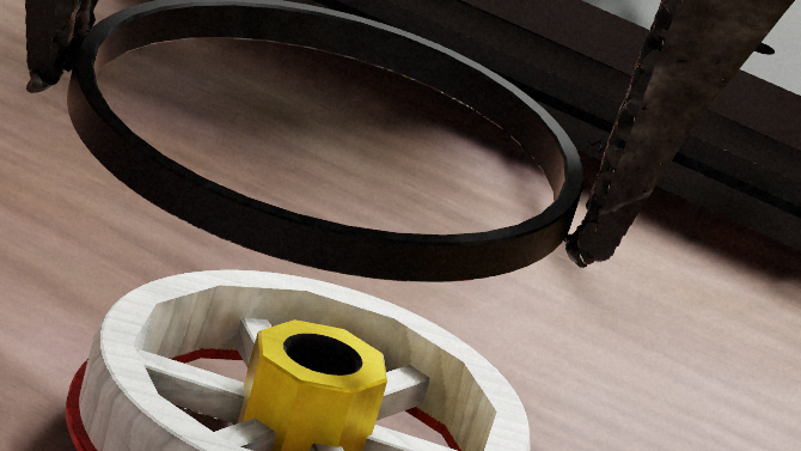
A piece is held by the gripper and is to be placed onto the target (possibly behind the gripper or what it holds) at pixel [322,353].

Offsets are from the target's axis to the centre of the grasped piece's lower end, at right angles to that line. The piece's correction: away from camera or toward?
Away from the camera.
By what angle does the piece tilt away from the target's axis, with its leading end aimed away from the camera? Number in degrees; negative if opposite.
1
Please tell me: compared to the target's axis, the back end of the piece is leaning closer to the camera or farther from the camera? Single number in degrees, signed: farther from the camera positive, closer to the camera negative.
-1
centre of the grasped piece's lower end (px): (321, 149)
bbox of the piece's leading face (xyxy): [68, 31, 572, 283]
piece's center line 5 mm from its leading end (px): (330, 117)
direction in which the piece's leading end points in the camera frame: [-0.24, 0.86, 0.45]
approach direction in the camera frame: [-0.24, 0.88, 0.42]
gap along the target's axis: 34 mm
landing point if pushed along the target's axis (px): (264, 361)
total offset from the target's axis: 11 mm
